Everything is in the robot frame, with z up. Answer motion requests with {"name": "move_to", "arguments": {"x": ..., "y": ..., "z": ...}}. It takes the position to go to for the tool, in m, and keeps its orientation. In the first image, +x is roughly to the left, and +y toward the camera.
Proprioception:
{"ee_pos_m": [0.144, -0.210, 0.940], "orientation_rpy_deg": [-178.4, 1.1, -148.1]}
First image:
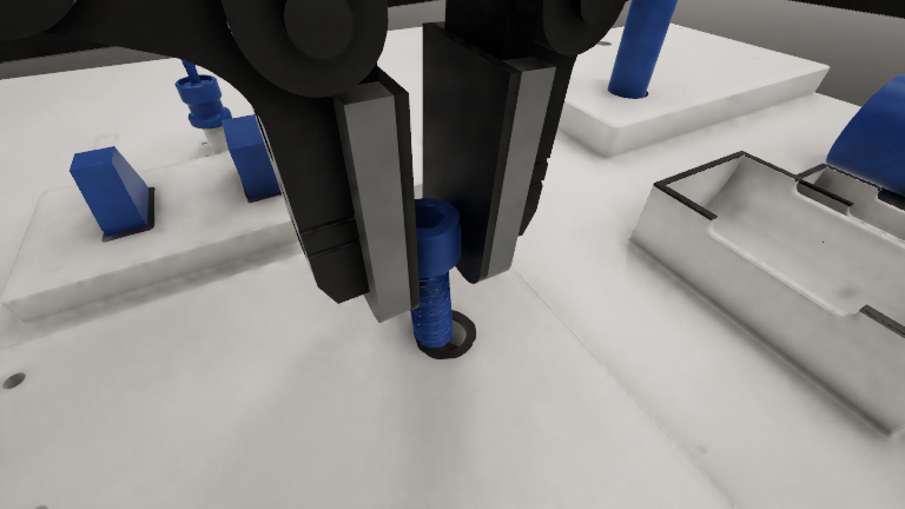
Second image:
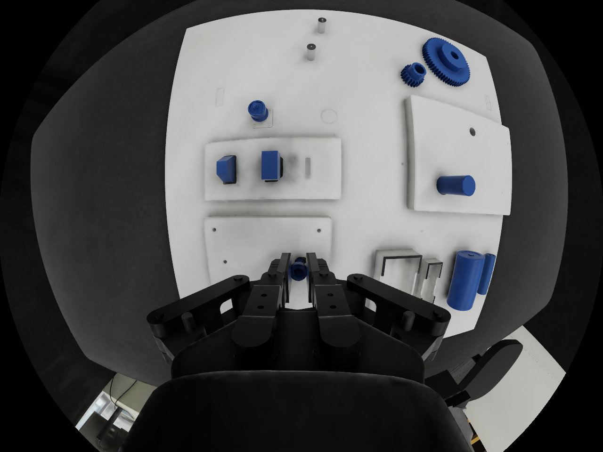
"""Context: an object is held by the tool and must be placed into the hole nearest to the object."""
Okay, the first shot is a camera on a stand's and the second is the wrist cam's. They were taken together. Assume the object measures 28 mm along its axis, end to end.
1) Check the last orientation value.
[-178.4, 1.1, -148.1]
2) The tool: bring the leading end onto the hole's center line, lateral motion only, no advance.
{"name": "move_to", "arguments": {"x": 0.142, "y": -0.210, "z": 0.940}}
